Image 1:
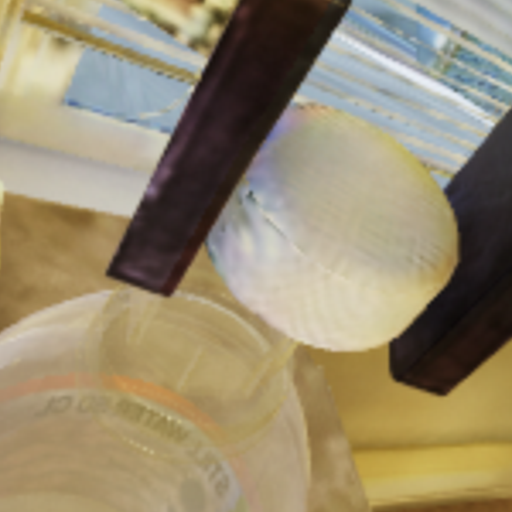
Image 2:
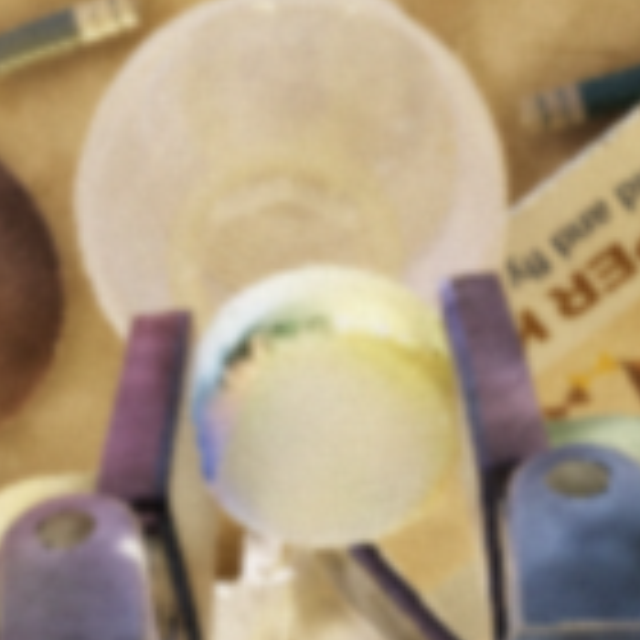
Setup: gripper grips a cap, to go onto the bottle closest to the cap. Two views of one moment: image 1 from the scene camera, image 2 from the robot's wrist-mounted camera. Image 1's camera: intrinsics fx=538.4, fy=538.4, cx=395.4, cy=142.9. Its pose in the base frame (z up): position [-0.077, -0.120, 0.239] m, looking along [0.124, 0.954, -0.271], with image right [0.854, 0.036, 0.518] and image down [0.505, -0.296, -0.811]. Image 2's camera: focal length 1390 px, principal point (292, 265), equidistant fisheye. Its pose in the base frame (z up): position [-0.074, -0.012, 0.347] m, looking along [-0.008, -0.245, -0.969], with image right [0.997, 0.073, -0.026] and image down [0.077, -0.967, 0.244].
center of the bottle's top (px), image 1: (231, 293)
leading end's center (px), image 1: (318, 241)
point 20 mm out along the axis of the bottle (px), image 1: (298, 180)
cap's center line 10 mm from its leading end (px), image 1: (359, 186)
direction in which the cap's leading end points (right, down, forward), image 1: [-0.54, 0.71, 0.46]
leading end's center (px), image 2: (325, 387)
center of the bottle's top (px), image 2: (281, 286)
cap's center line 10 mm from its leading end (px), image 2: (328, 438)
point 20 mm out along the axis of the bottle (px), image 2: (275, 336)
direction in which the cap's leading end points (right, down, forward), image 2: [0.00, -0.45, 0.89]
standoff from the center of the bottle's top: 17.1 mm
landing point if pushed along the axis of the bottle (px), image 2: (326, 339)
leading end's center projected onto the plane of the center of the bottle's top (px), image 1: (255, 340)
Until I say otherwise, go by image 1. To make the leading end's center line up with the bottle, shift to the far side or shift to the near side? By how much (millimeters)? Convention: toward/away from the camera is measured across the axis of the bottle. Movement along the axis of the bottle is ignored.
far side, 5.8 mm
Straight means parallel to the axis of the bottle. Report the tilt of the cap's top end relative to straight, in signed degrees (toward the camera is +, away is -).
+12°
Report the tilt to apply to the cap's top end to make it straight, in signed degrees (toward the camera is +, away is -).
-12°
